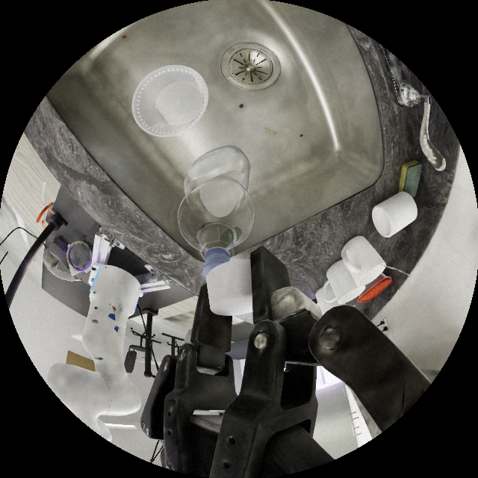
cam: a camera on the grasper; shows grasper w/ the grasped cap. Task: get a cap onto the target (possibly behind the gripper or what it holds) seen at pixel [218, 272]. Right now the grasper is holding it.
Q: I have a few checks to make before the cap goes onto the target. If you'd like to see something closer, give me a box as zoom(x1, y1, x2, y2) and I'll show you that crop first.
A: zoom(150, 200, 300, 350)
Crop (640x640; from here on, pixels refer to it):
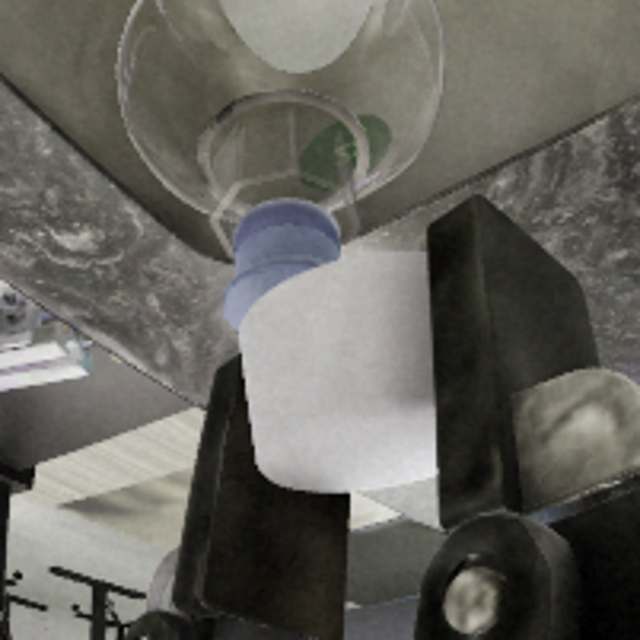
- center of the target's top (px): (290, 309)
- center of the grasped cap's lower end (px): (367, 321)
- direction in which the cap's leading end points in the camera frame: [-0.19, -0.75, 0.63]
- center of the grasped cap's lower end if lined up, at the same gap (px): (294, 385)
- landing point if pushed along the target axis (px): (356, 242)
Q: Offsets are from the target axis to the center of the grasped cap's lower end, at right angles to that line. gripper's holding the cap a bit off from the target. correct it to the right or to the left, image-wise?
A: to the left
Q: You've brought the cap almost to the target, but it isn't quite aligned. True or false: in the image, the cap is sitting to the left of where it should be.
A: False
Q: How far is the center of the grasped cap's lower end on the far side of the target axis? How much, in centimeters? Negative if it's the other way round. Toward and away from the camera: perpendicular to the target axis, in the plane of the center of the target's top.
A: -1.41
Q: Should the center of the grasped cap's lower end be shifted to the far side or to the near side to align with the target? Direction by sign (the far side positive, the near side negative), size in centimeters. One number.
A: 1.41
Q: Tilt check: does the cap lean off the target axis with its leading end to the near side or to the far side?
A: near side
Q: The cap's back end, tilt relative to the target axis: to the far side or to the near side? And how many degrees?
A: 7.6 deg to the far side
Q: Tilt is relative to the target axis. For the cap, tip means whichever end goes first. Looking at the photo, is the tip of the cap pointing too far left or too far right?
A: It's pointing too far left.
